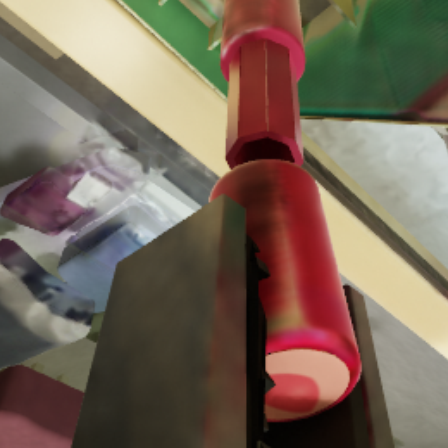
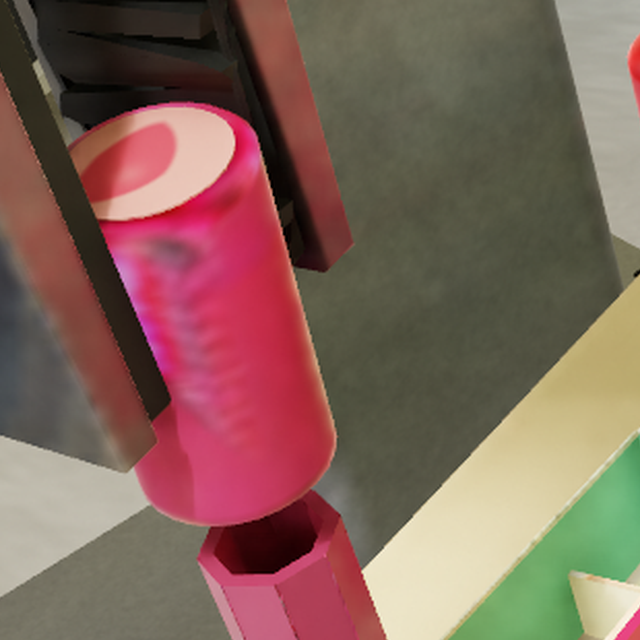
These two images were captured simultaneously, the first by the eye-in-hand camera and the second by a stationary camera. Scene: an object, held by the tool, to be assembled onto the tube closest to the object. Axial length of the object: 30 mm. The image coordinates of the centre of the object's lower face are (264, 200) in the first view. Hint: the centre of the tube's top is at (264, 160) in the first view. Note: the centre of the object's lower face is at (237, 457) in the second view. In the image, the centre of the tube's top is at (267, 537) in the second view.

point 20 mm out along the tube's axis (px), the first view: (267, 260)
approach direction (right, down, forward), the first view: [-0.04, -0.63, 0.78]
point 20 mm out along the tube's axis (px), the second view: (193, 356)
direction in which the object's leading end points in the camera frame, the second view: [0.28, 0.70, 0.66]
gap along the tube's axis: 8.9 mm
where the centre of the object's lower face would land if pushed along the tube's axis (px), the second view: (269, 535)
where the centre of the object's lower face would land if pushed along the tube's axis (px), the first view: (263, 159)

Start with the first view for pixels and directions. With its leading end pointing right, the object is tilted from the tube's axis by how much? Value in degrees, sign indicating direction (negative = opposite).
-5

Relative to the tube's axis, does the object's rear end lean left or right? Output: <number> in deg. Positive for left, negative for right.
-5

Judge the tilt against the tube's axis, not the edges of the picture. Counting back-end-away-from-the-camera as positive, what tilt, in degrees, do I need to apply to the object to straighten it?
4 degrees

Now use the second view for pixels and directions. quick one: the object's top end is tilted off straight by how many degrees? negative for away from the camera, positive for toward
+5°

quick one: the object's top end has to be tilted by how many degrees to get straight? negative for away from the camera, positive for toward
-5°
